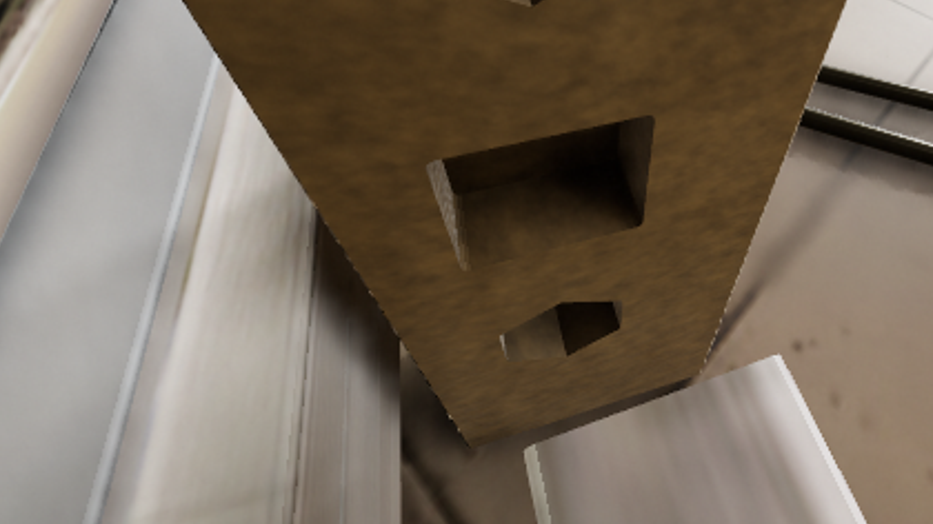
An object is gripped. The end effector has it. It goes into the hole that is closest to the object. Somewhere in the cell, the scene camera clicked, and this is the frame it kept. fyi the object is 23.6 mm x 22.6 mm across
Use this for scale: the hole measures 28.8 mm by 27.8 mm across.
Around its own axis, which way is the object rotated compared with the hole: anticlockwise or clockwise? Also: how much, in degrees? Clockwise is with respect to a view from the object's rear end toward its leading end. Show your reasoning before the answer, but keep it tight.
Across its leading end, its midline runs from (531, 478) to (755, 392)
Matched to the hole, that would run from (531, 479) to (756, 391)
So it's rolled about 1° clockwise
=> 1 degree clockwise

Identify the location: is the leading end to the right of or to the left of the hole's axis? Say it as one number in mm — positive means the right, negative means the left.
3.8

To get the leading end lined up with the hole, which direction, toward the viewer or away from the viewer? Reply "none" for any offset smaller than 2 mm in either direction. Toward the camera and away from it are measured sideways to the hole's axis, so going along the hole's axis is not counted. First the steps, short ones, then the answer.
Leading end at (649, 433), hole at (551, 199)
Gap along the axis ≈ 31.8 mm
Pushed straight in, it lands at (572, 174)
Its miss has a component of 17.9 px toward the viewer
Scale that way ≈ 4.05 px/mm
Offset = 17.9 / 4.05 = 4.4 mm
=> away
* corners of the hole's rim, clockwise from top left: (423, 163), (655, 113), (642, 225), (462, 272)
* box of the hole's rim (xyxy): [423, 113, 655, 272]
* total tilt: 2 degrees
